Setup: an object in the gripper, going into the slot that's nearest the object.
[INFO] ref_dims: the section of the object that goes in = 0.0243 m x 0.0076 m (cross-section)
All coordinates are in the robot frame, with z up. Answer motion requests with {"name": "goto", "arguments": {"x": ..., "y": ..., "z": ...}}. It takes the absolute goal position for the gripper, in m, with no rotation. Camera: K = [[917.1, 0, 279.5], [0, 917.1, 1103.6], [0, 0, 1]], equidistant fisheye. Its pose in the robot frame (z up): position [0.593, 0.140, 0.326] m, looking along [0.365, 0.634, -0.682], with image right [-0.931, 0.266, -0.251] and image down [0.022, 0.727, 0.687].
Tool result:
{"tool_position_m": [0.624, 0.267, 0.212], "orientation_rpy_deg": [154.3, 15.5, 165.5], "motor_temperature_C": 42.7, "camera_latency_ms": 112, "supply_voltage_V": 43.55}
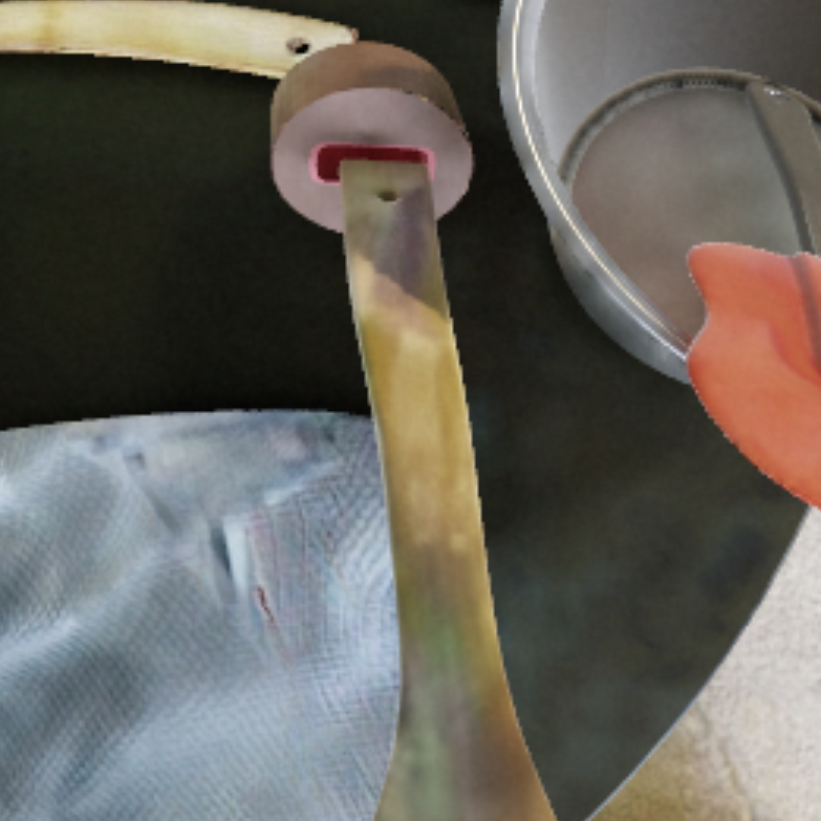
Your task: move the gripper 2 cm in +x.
{"name": "goto", "arguments": {"x": 0.644, "y": 0.267, "z": 0.212}}
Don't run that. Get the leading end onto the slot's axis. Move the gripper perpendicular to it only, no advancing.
{"name": "goto", "arguments": {"x": 0.627, "y": 0.267, "z": 0.212}}
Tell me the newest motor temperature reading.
42.7 C
